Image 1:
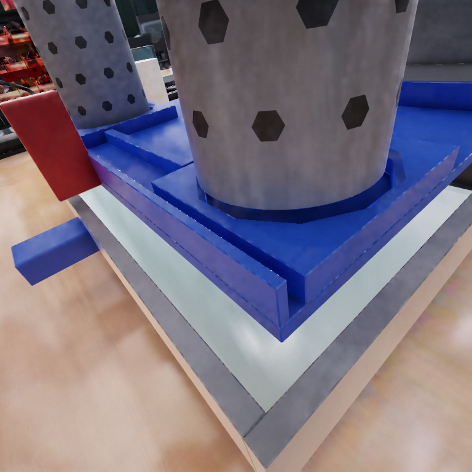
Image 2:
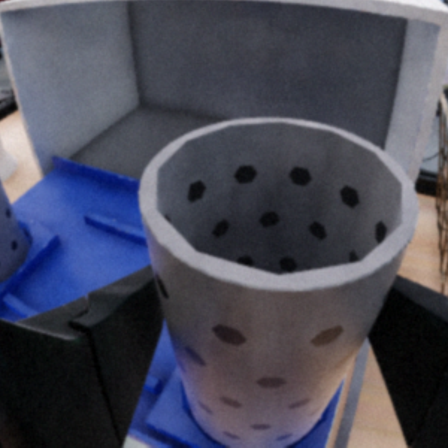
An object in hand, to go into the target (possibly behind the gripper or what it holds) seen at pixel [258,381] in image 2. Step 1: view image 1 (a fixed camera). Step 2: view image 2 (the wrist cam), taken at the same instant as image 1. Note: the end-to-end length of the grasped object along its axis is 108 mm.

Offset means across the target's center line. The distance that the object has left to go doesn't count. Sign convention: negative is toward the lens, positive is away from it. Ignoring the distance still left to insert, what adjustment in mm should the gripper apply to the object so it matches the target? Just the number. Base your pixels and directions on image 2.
4.2

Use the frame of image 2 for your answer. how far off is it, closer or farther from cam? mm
closer, 4.2 mm

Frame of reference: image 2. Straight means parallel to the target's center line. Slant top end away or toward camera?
toward

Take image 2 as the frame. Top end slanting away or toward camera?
away

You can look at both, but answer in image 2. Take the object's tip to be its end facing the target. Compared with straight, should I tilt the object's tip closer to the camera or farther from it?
Farther from the camera.
